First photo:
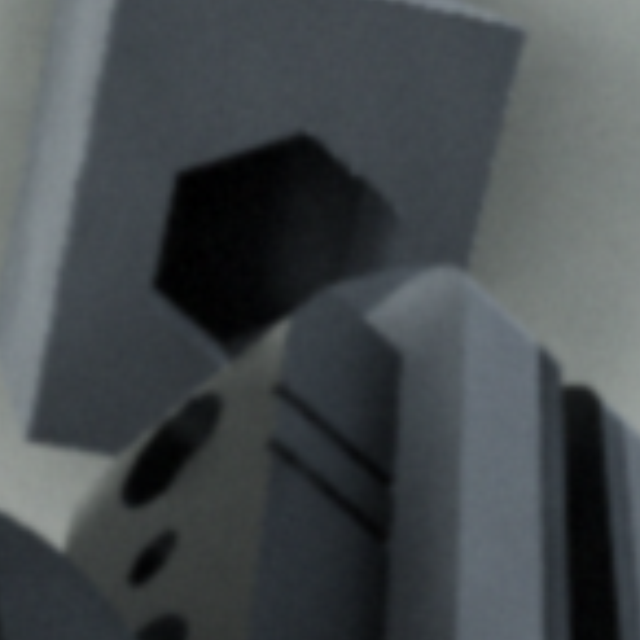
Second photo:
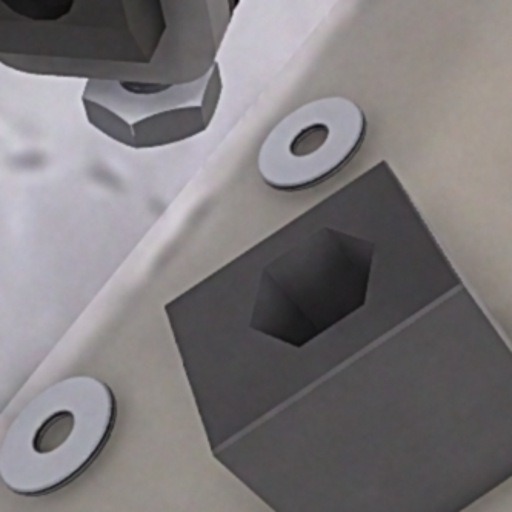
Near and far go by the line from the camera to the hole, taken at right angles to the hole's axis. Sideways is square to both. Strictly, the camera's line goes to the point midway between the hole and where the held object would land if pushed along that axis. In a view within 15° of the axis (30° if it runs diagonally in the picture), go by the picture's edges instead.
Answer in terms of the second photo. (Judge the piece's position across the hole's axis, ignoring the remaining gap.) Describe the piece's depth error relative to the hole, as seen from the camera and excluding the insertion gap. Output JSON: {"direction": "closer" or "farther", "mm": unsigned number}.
{"direction": "farther", "mm": 2.0}
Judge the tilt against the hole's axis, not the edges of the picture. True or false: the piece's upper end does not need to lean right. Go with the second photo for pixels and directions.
true
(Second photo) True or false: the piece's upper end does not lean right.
false
